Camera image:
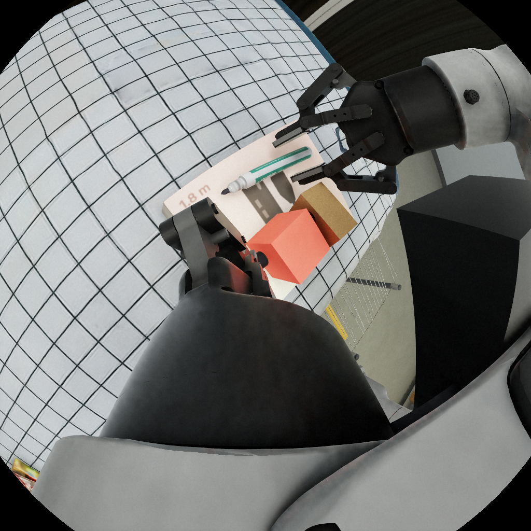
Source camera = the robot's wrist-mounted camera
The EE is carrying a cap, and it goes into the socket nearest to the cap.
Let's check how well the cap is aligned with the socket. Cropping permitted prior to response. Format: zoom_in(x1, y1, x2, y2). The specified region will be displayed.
zoom_in(240, 180, 340, 280)
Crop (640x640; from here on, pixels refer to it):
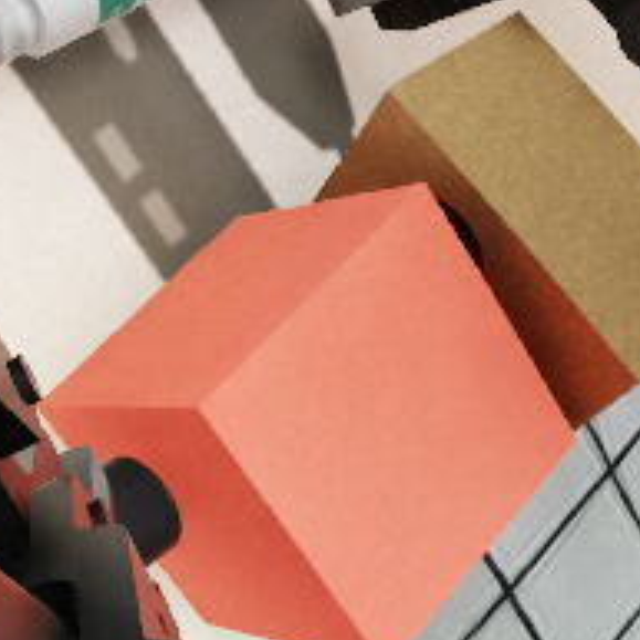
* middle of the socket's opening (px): (440, 245)
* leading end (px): (142, 502)
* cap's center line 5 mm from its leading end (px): (118, 520)
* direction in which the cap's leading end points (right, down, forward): [0.69, -0.52, 0.51]
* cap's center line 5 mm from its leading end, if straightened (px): (116, 522)
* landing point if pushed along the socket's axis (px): (428, 291)

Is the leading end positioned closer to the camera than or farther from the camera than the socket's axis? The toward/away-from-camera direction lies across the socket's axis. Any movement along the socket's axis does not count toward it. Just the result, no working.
farther

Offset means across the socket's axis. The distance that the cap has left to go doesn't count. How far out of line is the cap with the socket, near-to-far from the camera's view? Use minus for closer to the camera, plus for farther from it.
+10 mm

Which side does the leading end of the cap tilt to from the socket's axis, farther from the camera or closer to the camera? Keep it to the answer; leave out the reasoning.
farther
